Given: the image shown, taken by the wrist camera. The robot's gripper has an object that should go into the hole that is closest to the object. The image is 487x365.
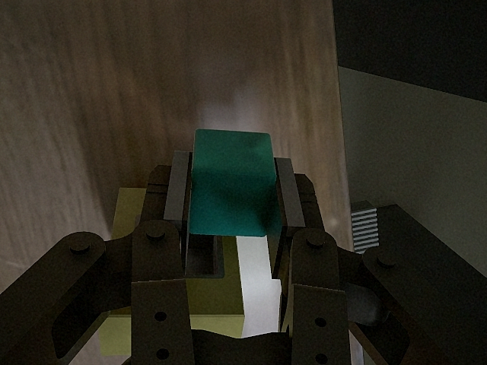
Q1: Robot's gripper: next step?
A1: Twist the object 3° counterclockwise, as seen from its tail end. Shift the object 16.5 mm left and 6.8 mm towards the camera. Then push it straight in.
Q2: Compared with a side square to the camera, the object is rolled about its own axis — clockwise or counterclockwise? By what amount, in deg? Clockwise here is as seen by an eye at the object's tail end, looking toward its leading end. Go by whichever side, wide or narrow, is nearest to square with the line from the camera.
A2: counterclockwise, 4°
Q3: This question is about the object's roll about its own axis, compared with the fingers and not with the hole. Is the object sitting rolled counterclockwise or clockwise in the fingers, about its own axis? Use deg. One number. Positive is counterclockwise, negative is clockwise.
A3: 0
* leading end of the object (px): [227, 212]
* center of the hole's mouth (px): [178, 244]
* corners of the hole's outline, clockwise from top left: [140, 217], [215, 219], [218, 274], [134, 273]
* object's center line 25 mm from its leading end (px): [233, 154]
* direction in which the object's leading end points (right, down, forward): [-0.10, 0.79, 0.60]
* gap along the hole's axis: 11.2 mm
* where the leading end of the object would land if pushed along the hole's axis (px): [224, 235]
